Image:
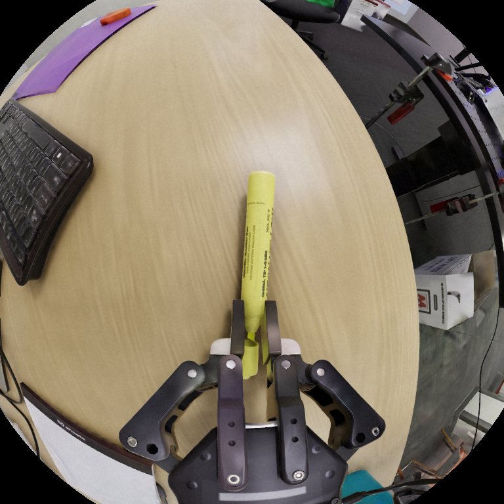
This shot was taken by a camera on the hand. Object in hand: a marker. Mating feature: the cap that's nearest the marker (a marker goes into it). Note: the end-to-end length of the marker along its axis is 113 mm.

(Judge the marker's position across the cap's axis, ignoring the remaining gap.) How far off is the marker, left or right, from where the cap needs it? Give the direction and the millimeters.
2 mm right
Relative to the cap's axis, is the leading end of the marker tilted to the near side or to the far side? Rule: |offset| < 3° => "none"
Far side
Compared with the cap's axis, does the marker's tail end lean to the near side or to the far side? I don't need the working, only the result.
Near side
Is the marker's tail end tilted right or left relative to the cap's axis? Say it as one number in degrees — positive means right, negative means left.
-3
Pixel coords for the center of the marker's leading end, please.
x=252, y=340
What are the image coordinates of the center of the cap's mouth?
x=248, y=343
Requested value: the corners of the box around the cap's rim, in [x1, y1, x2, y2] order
[239, 339, 257, 346]
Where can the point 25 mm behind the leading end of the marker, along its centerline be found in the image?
x=254, y=306
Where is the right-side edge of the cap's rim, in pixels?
x=257, y=344
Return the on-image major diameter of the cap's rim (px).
19
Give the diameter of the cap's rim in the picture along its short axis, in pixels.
6
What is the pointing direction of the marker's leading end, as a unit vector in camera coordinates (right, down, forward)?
[-0.07, 1.00, 0.02]
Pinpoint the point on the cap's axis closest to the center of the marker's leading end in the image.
x=248, y=340
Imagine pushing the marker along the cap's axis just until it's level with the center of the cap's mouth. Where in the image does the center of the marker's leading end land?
x=251, y=343
